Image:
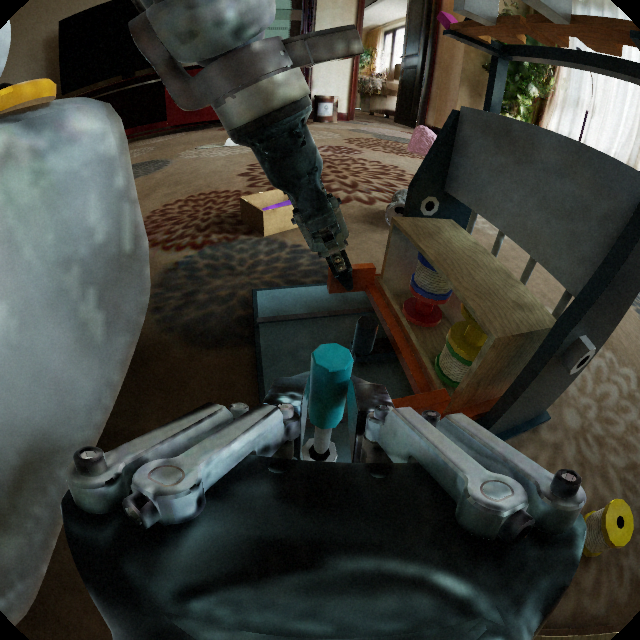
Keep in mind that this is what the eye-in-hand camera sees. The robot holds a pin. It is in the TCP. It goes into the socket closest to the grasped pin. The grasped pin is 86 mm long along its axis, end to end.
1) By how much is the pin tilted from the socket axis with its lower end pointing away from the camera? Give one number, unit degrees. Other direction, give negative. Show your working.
If it were straight, the pin would be seen about 23° from end-on
It's seen about 28° from end-on
Its top leans 28 - 23 = 5° away from the camera, so its lower end points towards the camera
So: -5
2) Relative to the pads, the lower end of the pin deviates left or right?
left
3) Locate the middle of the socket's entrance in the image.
[319, 452]
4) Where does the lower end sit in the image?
[320, 450]
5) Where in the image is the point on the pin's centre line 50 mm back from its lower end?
[326, 405]
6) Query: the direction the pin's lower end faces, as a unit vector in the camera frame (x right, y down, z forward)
[-0.06, 0.79, 0.61]
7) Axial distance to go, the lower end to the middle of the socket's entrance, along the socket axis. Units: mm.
2.0 mm
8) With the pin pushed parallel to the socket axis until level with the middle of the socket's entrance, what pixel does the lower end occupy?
[320, 451]
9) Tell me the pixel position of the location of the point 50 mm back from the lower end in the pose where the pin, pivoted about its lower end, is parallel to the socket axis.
[326, 412]
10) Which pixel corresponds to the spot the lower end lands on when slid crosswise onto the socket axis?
[319, 450]
